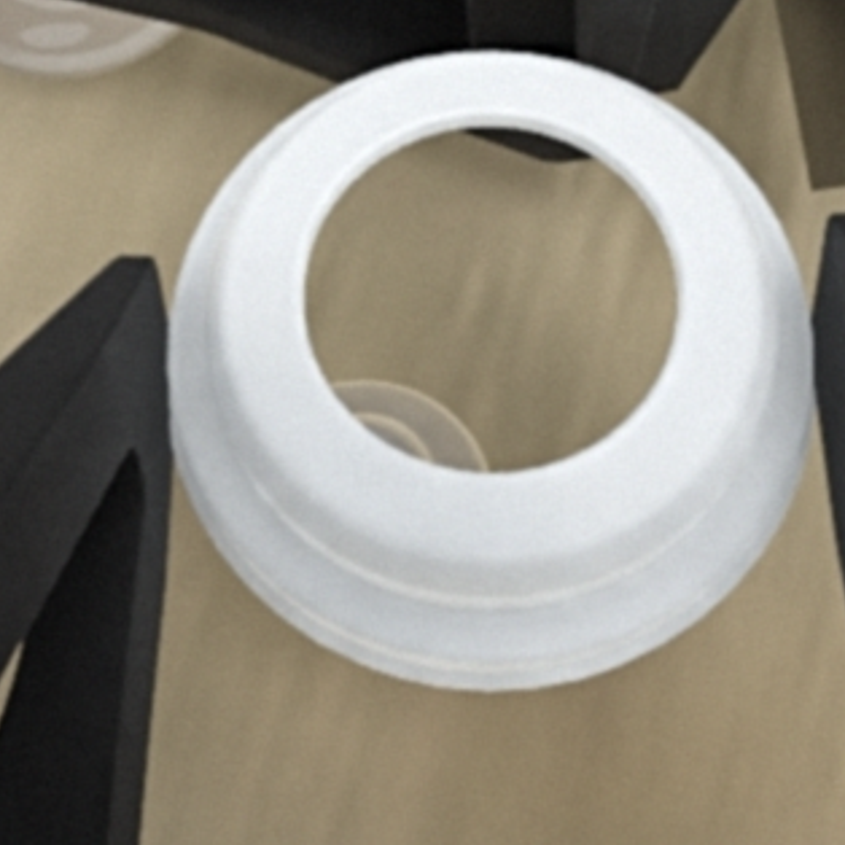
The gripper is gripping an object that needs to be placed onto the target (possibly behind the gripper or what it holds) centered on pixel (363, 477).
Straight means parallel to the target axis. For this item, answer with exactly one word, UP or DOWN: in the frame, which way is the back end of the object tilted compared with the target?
UP
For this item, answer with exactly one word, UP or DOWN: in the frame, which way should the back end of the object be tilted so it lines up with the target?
DOWN
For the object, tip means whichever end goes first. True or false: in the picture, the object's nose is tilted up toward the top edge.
False
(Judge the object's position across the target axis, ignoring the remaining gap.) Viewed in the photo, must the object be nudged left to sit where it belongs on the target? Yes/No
Yes
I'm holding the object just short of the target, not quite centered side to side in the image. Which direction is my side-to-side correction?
Leftward.
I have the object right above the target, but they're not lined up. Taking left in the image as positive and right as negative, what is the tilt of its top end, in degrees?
4°
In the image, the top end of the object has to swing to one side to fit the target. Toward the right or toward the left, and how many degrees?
Toward the right, 4°
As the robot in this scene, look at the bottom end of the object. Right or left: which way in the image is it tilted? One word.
right
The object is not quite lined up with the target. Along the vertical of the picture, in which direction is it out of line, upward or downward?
Upward
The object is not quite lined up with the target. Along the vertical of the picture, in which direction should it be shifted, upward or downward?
Downward
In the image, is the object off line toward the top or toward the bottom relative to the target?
Toward the top
